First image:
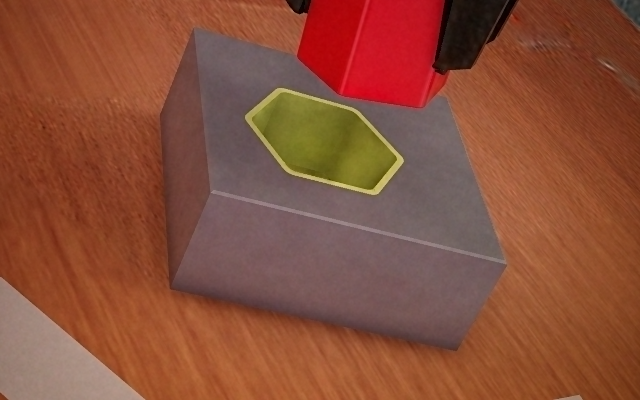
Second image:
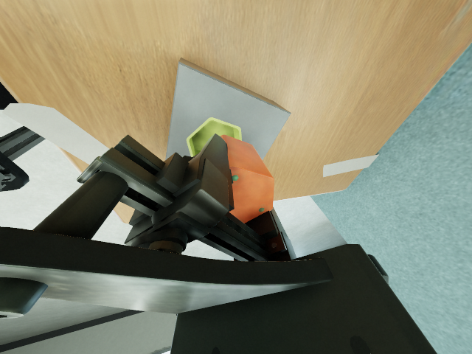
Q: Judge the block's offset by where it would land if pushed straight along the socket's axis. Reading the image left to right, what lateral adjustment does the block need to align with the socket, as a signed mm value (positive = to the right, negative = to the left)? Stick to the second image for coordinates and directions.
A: -4.5 mm
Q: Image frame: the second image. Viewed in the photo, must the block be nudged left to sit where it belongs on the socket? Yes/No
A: Yes
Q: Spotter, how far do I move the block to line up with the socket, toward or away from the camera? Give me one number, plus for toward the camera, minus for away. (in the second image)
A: +1.1 mm
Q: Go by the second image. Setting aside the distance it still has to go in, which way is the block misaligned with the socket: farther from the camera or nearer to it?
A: Farther
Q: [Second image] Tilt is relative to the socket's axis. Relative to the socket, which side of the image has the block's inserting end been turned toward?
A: Right
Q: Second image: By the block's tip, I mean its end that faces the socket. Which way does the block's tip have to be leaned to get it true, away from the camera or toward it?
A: Toward
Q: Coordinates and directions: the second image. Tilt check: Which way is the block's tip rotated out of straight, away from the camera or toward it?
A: The tip is rotated 8.0° away from the camera.
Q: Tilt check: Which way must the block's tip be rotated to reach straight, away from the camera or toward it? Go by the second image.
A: The tip must be rotated 8.0° toward the camera.
